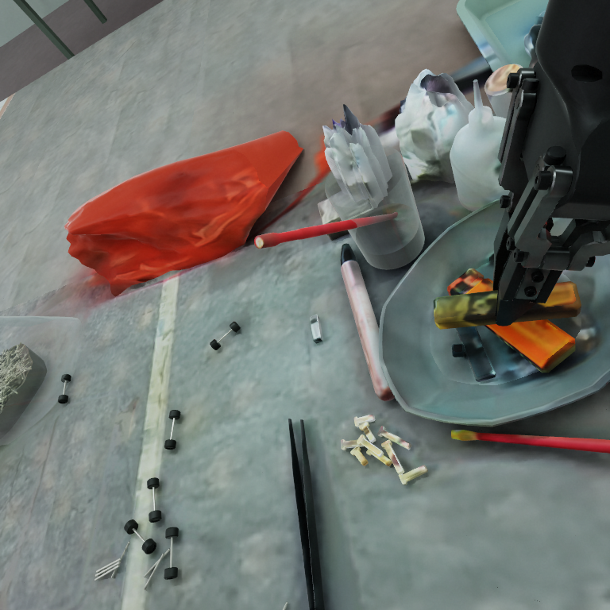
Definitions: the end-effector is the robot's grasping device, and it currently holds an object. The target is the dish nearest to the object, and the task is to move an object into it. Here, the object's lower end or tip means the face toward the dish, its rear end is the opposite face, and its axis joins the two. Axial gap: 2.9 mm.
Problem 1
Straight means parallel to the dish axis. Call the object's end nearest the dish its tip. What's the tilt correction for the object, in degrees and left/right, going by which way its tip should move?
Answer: 2° right

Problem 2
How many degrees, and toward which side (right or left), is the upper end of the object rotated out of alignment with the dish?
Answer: 2° to the right

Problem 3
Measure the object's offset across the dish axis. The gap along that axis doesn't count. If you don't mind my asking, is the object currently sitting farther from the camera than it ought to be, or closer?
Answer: closer

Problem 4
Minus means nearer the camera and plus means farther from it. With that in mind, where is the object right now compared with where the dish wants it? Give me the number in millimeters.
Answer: -9 mm

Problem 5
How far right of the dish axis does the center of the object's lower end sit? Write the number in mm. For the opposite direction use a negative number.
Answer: 2

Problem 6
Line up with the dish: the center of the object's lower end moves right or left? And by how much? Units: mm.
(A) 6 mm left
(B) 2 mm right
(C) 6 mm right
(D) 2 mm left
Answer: D

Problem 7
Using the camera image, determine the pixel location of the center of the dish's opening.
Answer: (497, 299)

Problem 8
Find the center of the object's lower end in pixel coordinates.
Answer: (502, 309)

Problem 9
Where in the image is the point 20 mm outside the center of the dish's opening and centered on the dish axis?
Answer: (494, 281)

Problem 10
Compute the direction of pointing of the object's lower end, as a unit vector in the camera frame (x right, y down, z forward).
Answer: [0.39, 0.50, 0.77]

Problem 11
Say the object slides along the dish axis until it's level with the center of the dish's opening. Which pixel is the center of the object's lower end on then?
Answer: (502, 312)

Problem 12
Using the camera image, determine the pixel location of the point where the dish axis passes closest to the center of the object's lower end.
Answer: (497, 297)
